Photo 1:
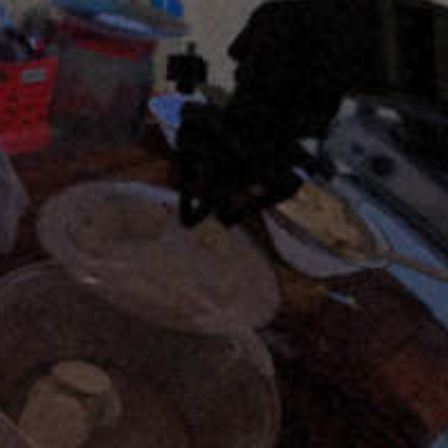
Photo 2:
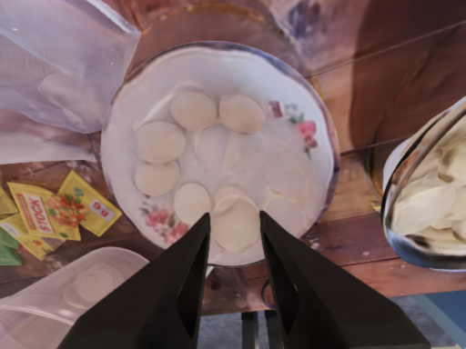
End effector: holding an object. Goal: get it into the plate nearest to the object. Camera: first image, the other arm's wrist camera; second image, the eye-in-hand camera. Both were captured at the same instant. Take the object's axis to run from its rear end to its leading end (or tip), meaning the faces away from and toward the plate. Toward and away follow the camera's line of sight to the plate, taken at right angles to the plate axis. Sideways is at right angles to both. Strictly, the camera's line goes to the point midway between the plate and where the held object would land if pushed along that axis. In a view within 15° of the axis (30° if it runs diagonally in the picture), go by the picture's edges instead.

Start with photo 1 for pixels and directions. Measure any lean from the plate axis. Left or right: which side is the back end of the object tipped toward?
Right

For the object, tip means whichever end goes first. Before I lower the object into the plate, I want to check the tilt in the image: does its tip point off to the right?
No

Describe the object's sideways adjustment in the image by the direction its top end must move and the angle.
Left, 6°

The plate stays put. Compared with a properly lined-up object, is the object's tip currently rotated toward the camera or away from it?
The tip is rotated 5° away from the camera.

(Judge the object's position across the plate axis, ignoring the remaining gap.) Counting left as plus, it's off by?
-24.9 mm

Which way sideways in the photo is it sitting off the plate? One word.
right
